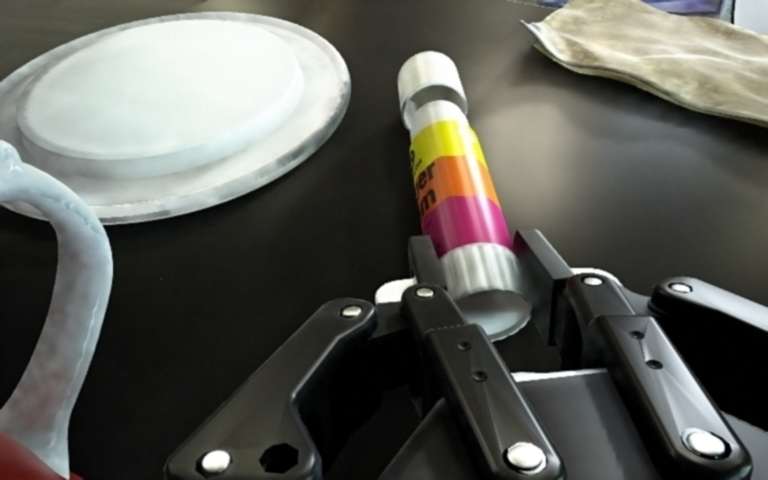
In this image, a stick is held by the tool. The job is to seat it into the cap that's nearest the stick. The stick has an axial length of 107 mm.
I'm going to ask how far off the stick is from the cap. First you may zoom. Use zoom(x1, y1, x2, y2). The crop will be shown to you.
zoom(310, 40, 550, 280)
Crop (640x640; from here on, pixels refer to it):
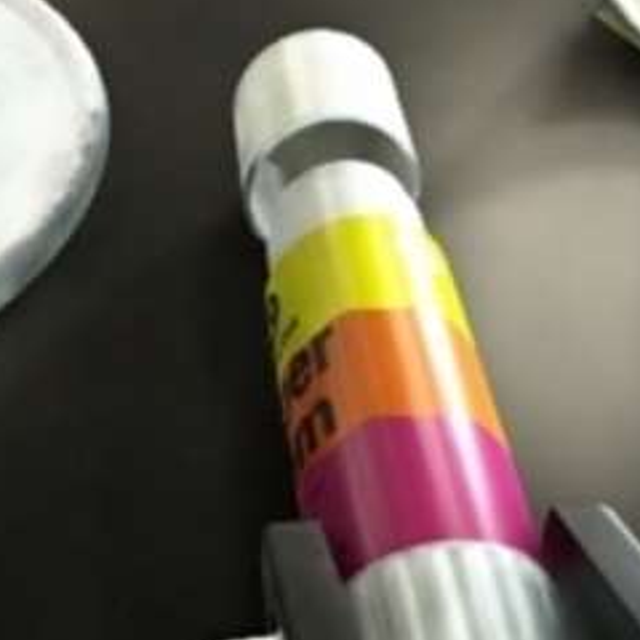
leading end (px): (339, 221)
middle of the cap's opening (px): (331, 193)
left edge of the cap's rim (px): (251, 212)
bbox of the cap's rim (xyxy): [250, 119, 413, 260]
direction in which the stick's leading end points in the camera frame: [-0.07, -0.72, 0.69]
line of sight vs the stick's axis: 35 degrees
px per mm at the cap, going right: 5.9
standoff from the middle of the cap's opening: 6 mm
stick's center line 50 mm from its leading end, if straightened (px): (380, 418)
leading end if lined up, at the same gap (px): (335, 211)
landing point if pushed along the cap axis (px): (335, 202)
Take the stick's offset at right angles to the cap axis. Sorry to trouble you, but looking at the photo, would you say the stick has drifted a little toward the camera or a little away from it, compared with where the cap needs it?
away
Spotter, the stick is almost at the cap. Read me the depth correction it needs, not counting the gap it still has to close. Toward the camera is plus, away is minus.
+2 mm
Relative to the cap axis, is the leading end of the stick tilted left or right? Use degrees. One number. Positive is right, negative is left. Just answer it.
-1
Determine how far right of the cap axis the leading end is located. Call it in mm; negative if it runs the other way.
0
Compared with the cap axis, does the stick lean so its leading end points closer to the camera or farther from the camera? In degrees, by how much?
0 degrees
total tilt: 1 degree
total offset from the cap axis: 2 mm
